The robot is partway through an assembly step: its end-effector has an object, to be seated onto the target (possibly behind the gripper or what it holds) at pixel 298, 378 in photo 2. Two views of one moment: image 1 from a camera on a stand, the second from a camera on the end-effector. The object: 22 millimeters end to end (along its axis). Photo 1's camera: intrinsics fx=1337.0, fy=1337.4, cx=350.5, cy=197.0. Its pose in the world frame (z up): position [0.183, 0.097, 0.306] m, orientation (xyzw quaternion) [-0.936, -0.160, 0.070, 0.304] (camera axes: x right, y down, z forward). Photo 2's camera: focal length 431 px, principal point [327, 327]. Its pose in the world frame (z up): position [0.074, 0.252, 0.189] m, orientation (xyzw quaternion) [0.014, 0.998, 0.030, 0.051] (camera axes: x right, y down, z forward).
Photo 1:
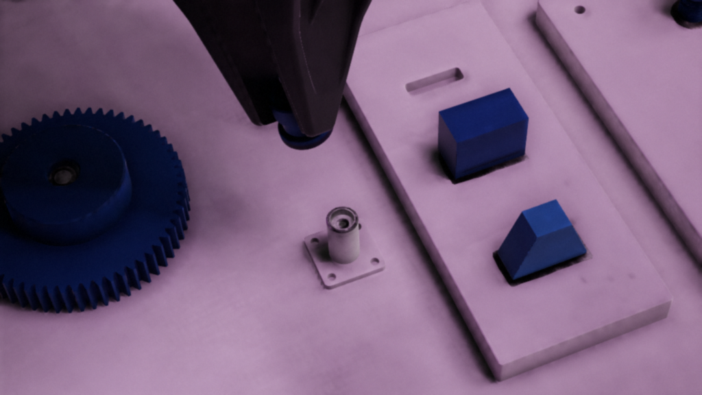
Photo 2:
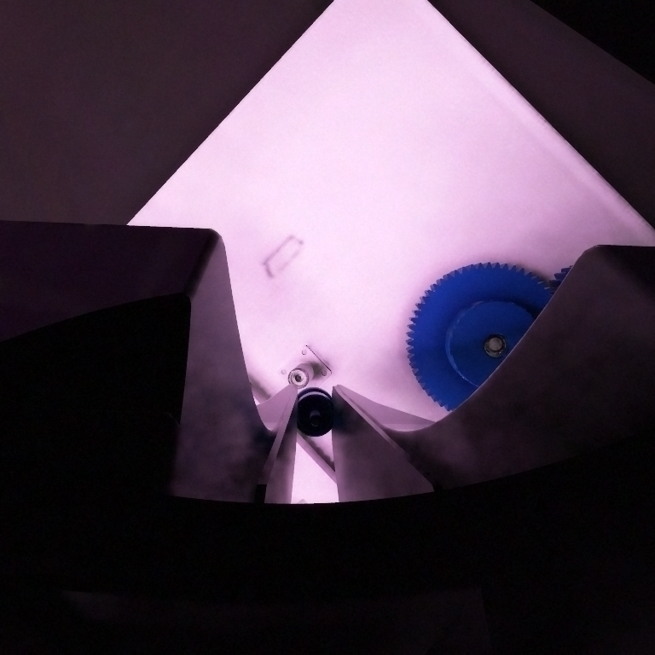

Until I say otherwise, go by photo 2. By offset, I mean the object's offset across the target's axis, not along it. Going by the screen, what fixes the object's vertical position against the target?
Bring it higher
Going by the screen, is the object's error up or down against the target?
The error is down on the screen.
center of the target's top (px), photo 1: [342, 218]
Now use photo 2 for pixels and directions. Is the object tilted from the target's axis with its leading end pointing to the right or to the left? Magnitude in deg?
left, 10°
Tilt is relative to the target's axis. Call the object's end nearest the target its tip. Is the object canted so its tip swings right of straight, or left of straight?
Left
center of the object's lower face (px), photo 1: [307, 128]
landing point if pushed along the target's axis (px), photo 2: [322, 390]
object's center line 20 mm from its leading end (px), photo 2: [315, 419]
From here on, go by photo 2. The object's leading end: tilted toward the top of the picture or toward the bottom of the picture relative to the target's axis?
down
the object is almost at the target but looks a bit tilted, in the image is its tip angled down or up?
its tip is angled down.
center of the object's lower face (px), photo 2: [313, 407]
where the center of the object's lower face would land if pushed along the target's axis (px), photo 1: [313, 195]
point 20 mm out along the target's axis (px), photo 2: [288, 389]
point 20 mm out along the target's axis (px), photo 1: [339, 171]
